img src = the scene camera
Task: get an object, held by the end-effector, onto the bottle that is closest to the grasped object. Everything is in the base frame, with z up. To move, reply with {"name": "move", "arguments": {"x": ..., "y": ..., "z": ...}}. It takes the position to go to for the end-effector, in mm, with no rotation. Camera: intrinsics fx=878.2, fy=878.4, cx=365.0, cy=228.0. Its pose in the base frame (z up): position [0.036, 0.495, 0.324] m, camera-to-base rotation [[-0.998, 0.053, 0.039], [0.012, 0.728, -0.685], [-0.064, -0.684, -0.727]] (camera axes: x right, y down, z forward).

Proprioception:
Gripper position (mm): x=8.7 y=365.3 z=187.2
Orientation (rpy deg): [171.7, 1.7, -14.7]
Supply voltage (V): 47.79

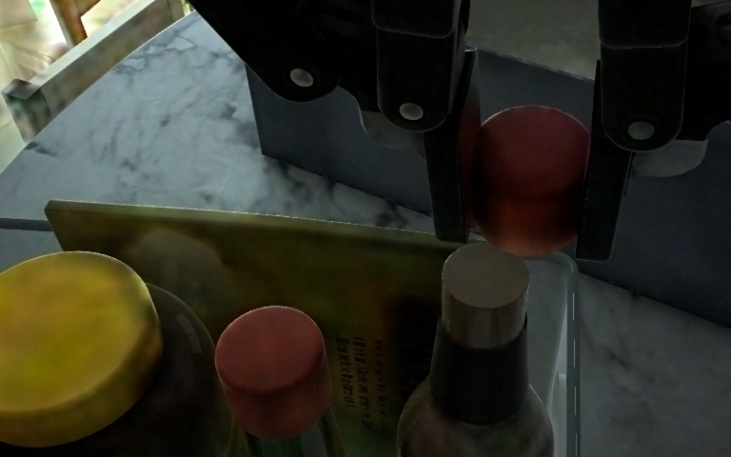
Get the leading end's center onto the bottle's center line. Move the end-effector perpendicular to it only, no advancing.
{"name": "move", "arguments": {"x": 16.5, "y": 359.7, "z": 187.2}}

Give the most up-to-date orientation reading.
[171.7, 1.7, -14.7]

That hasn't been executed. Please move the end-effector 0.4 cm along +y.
{"name": "move", "arguments": {"x": 8.7, "y": 369.3, "z": 187.2}}
